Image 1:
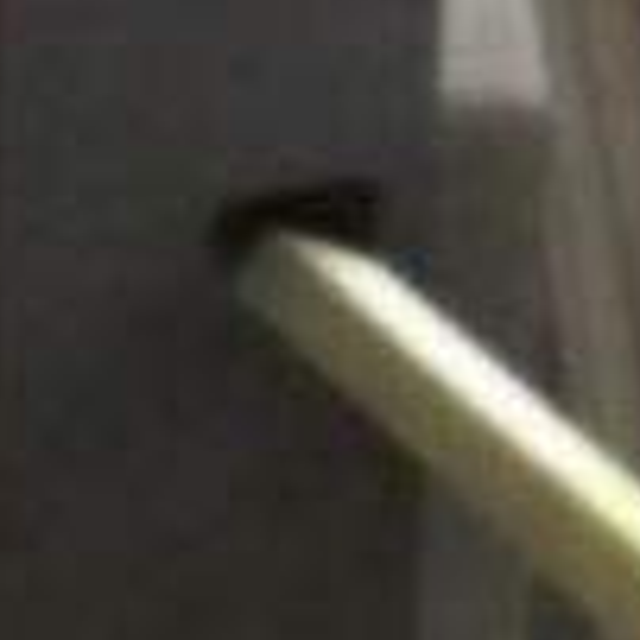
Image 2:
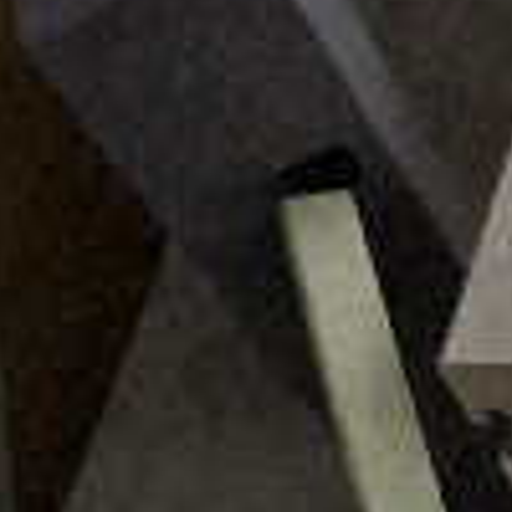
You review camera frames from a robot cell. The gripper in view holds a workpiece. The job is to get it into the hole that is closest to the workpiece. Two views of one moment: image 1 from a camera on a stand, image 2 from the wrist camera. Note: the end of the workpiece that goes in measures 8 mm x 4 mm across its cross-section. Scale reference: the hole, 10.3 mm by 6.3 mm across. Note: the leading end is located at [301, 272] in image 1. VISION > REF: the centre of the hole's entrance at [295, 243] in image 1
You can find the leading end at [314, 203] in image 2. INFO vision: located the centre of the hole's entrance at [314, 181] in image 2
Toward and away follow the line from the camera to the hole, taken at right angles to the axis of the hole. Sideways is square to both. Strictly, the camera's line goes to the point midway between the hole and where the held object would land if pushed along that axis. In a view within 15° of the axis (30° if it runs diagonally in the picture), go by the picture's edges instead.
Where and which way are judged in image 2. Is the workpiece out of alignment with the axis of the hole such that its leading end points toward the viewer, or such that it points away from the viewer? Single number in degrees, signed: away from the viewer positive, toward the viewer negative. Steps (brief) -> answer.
Leading end at [314, 203]
30 mm back along its center line: [376, 422]
If it were straight, that would be at [365, 404]
The difference has a component of 21.5 px away from the viewer
At about 6.75 px/mm, that's 21.5 / 6.75 = 3.2 mm
Its rear end leans asin(3.2 / 30) = 6° that way, so its leading end points toward the viewer
So: -6
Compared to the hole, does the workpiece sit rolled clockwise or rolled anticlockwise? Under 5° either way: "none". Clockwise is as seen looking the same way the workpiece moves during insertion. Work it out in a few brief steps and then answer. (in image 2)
Across its leading end, its midline runs from [278, 208] to [350, 198]
Matched to the hole, that would run from [281, 220] to [346, 187]
So it's rolled about 27° clockwise
So: Clockwise
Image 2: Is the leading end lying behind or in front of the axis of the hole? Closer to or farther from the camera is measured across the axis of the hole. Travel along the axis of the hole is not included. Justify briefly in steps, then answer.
Image 2: leading end at [314, 203], hole at [314, 181]
Image 1: leading end at [301, 272], hole at [295, 243]
Let g be the gap along the axis, d the offset away from image 2's camera, and s the offset to the right in image 2
s ≈ -0.6 mm
In image 2 it looks 2.2 mm out along the axis: 0.66 g + 0.75 d = 2.2
In image 1 it looks 1.1 mm across the axis (down is positive): 0.92 d - 0.4 s = 1.1
Solving: g = 2.3 mm, d = 0.9 mm
So: Behind
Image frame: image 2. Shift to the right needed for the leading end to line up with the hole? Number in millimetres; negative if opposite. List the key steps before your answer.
Leading end at [314, 203], hole at [314, 181]
Gap along the axis ≈ 2.3 mm
Pushed straight in, it lands at [310, 189]
Its miss has a component of 5.8 px to the left
Scale that way ≈ 9.2 px/mm
Offset = 5.8 / 9.2 = 0.6 mm
So: 0.6
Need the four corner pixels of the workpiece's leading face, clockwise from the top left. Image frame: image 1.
[261, 220], [377, 257], [340, 323], [223, 289]
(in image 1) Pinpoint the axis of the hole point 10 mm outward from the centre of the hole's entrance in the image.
[392, 305]
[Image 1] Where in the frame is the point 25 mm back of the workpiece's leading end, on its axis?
[559, 498]
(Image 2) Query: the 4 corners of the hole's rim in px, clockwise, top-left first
[259, 184], [343, 140], [369, 179], [286, 221]
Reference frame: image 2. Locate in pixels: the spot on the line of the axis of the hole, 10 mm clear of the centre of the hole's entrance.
[330, 244]
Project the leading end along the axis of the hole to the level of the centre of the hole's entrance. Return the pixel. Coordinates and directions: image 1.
[280, 258]
